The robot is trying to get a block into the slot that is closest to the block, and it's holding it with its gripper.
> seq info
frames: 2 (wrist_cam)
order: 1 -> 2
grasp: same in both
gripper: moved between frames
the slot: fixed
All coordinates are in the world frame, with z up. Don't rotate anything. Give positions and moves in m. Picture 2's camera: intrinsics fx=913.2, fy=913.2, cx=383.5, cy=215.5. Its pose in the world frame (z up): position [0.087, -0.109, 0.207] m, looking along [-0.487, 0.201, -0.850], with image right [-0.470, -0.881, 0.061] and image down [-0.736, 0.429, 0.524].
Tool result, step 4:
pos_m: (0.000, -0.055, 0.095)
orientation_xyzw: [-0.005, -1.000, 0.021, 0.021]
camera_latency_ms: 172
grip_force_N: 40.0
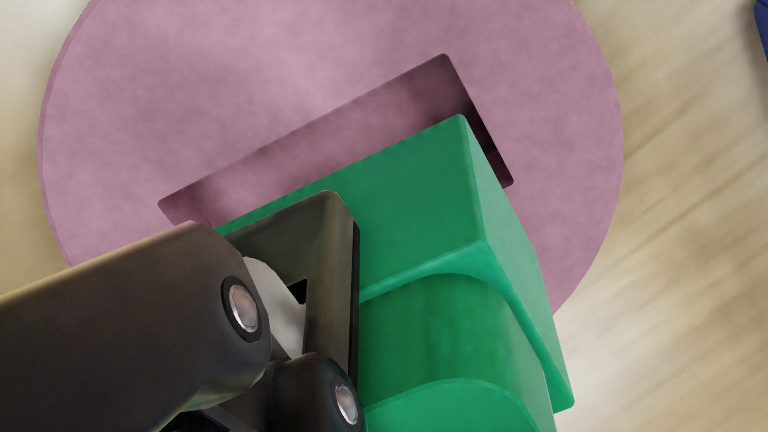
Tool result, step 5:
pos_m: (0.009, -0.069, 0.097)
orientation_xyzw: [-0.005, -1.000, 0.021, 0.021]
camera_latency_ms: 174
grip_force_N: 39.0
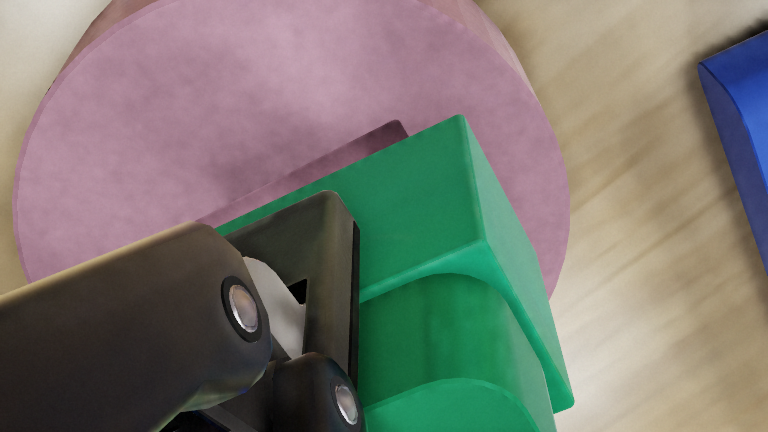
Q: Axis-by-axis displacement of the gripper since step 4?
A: (0.009, -0.014, 0.002)
